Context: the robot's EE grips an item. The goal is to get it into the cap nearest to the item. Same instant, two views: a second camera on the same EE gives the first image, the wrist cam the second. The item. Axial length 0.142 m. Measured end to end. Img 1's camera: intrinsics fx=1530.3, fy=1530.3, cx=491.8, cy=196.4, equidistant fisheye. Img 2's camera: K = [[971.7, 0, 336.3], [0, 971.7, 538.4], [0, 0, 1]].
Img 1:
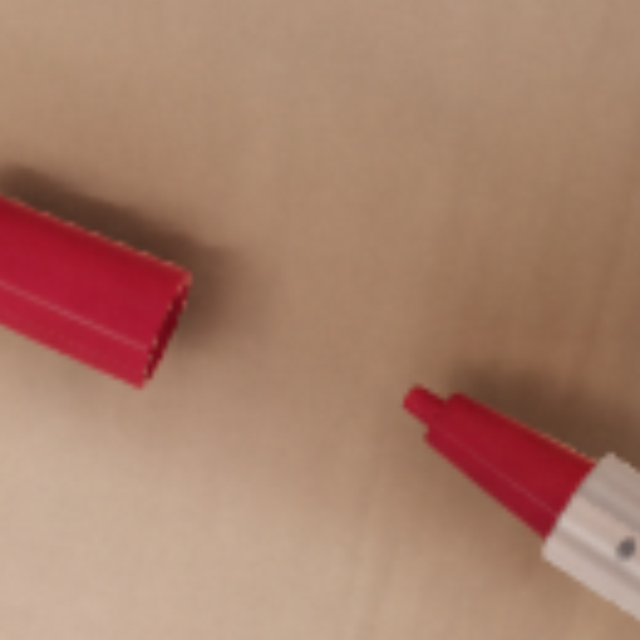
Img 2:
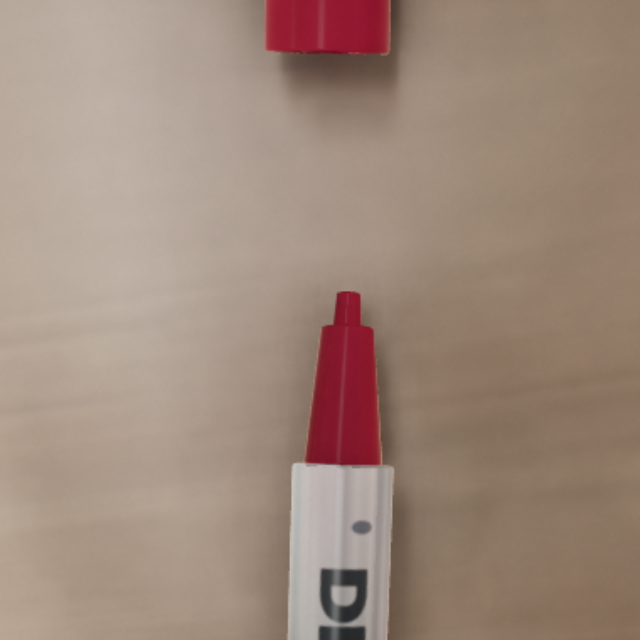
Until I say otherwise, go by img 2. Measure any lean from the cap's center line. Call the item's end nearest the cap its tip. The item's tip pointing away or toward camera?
away
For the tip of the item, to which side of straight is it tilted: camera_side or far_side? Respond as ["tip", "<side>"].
["tip", "far_side"]
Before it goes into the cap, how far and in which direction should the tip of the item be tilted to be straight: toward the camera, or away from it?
20.8° toward the camera
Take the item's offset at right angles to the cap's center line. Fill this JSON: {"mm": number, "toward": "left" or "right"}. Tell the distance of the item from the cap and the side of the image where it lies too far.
{"mm": 4, "toward": "right"}
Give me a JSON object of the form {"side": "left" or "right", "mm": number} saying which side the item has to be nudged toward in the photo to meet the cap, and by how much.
{"side": "left", "mm": 4}
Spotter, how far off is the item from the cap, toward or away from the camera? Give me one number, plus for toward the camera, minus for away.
-2 mm
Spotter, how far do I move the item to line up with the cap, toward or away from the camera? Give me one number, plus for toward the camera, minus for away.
+2 mm
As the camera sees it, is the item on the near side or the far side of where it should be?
the far side
